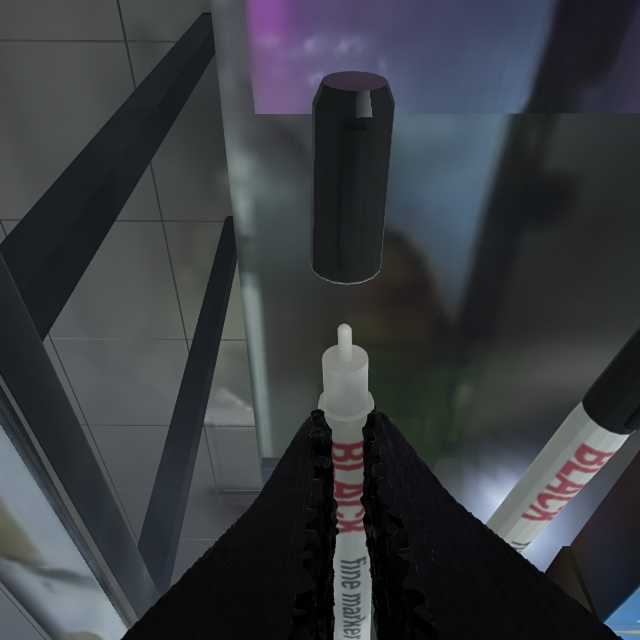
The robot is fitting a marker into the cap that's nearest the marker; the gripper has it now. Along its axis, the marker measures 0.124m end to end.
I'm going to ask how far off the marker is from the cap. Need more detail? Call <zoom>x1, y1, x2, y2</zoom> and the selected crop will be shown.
<zoom>210, 220, 470, 480</zoom>
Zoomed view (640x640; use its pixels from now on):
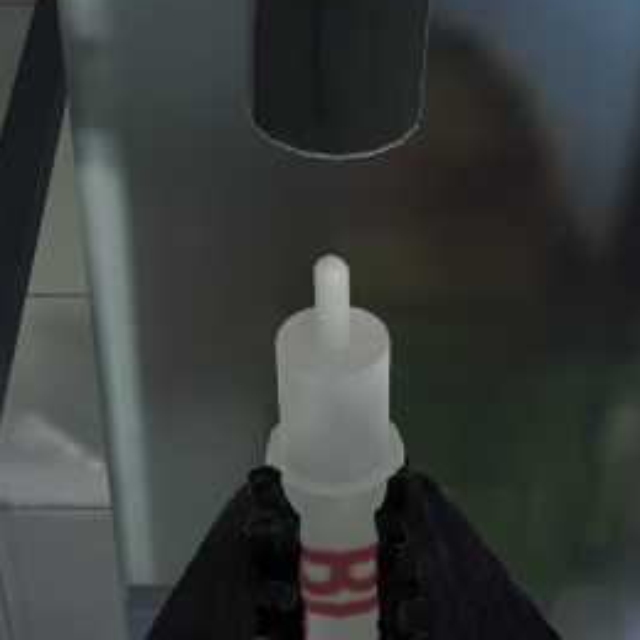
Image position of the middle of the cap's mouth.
[334, 110]
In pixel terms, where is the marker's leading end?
[330, 258]
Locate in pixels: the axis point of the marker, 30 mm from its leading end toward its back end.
[338, 578]
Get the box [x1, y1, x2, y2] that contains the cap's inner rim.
[261, 71, 407, 153]
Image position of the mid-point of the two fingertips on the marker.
[336, 532]
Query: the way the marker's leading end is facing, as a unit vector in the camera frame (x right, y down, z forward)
[-0.05, -0.82, -0.57]
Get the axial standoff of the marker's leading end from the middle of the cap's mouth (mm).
9.3 mm
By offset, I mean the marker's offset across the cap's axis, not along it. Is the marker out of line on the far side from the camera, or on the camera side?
On the camera side, 2.7 mm.
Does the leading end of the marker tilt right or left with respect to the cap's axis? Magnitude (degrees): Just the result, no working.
left, 3 degrees
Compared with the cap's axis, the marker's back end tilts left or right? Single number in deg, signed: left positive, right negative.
-3
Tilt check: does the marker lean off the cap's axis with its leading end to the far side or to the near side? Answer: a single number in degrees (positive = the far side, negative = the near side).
5
